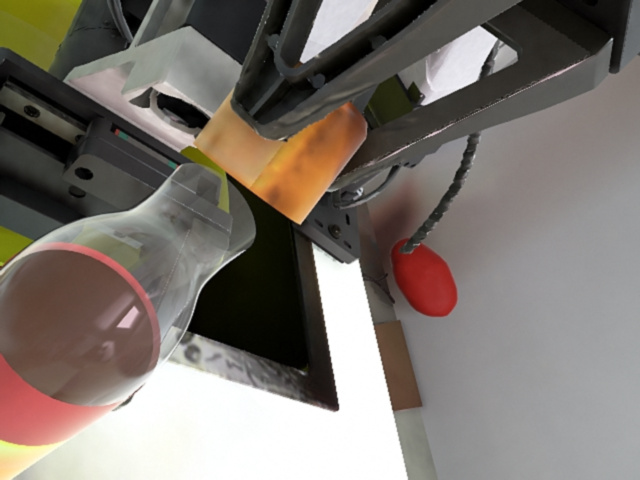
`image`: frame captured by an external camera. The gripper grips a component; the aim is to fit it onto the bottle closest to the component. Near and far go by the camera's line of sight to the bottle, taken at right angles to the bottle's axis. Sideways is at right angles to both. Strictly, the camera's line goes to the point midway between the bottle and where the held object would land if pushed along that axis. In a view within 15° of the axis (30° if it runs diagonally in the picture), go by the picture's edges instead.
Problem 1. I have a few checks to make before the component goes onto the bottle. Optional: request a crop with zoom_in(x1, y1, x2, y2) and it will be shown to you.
zoom_in(100, 80, 320, 300)
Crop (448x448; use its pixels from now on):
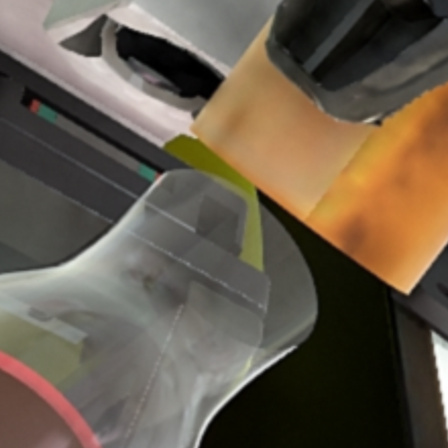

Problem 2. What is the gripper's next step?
Tilt the component's rear end 12 deg down in the image and 28 deg towards the camera, pivoting on its leading end. Shift the component 1.0 mm up in the image and 2.0 mm towards the camera. Then slide it straight on.

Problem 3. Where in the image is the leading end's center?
(300, 212)

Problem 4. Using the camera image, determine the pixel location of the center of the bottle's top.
(235, 257)

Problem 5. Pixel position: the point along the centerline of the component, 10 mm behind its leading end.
(351, 144)

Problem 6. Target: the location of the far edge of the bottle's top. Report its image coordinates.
(278, 220)

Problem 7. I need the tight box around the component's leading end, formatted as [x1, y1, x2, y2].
[188, 128, 407, 293]

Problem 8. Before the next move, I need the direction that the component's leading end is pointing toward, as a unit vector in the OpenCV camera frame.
[-0.61, 0.79, 0.05]

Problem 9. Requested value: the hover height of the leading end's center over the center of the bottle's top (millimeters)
9.9 mm

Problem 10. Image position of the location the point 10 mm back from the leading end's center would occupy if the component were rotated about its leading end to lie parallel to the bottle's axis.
(357, 162)

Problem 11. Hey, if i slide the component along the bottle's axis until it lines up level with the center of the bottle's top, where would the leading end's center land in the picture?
(247, 257)

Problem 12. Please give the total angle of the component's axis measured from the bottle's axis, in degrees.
30 deg
